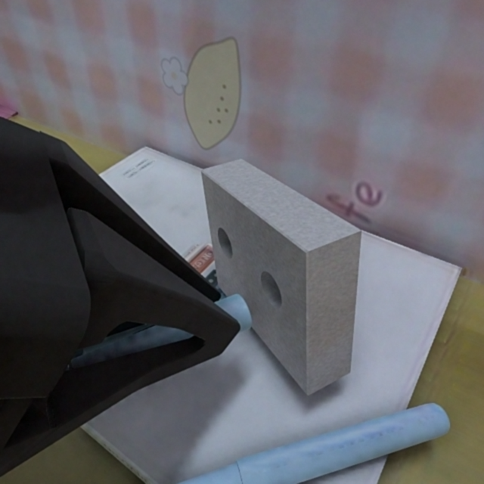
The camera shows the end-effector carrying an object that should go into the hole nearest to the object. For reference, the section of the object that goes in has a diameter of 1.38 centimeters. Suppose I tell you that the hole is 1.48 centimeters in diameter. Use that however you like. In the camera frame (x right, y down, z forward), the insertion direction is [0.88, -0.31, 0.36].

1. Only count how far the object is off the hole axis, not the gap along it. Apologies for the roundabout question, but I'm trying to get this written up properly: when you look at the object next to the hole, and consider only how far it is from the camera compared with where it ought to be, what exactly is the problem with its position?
It's too far from the camera

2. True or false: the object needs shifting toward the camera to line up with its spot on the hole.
True

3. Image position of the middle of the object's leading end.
[243, 310]

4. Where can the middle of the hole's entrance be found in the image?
[271, 289]

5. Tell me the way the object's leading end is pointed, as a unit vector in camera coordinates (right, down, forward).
[0.89, -0.31, 0.34]

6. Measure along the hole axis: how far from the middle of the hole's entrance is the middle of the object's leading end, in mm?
11.3 mm

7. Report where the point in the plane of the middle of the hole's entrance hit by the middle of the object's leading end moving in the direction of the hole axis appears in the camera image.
[269, 299]

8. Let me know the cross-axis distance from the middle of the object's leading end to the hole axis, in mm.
6.0 mm
